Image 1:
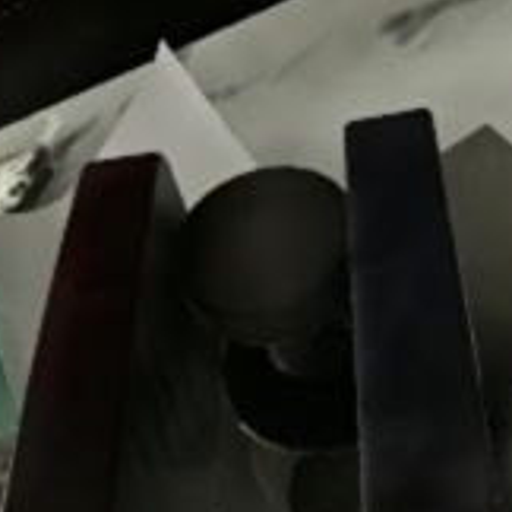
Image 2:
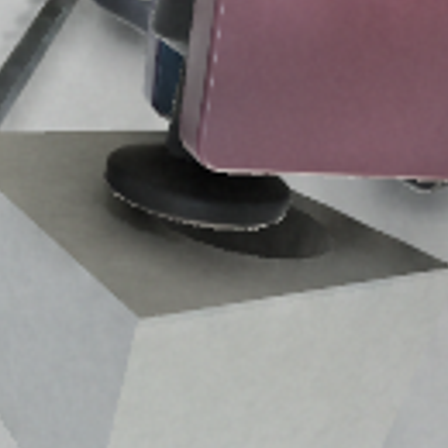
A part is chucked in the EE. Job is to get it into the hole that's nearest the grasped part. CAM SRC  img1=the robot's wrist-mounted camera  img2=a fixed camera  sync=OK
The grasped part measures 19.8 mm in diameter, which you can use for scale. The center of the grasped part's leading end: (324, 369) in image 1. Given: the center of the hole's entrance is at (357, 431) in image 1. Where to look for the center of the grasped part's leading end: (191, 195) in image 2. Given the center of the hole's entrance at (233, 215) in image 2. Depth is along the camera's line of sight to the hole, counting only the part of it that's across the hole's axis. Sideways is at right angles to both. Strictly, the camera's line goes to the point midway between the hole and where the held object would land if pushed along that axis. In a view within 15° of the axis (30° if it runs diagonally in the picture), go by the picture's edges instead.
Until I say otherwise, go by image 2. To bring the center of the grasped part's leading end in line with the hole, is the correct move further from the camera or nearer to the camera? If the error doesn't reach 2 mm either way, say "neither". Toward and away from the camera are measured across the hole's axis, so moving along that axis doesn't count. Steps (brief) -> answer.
Image 2: leading end at (191, 195), hole at (233, 215)
Image 1: leading end at (324, 369), hole at (357, 431)
Let g be the gap along the axis, d the offset away from image 2's camera, and s the offset to the right in image 2
s ≈ -5.1 mm
In image 2 it looks 1.1 mm out along the axis: 0.94 g + 0.33 d + 0.01 s = 1.1
In image 1 it looks 0.0 mm across the axis (right is positive): 0.76 d - 0.64 s = 0.0
Solving: g = 2.7 mm, d = -4.3 mm
Answer: Further

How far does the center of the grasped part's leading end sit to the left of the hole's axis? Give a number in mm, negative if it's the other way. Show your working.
Leading end at (191, 195), hole at (233, 215)
Gap along the axis ≈ 2.7 mm
Pushed straight in, it lands at (185, 217)
Its miss has a component of 46.1 px to the left
Scale that way ≈ 9.11 px/mm
Offset = 46.1 / 9.11 = 5.1 mm
Answer: 5.1
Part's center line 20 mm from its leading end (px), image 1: (267, 248)
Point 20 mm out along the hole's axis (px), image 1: (301, 324)
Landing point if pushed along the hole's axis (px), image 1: (331, 382)

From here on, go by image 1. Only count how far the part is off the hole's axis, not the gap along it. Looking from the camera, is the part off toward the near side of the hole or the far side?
Far side
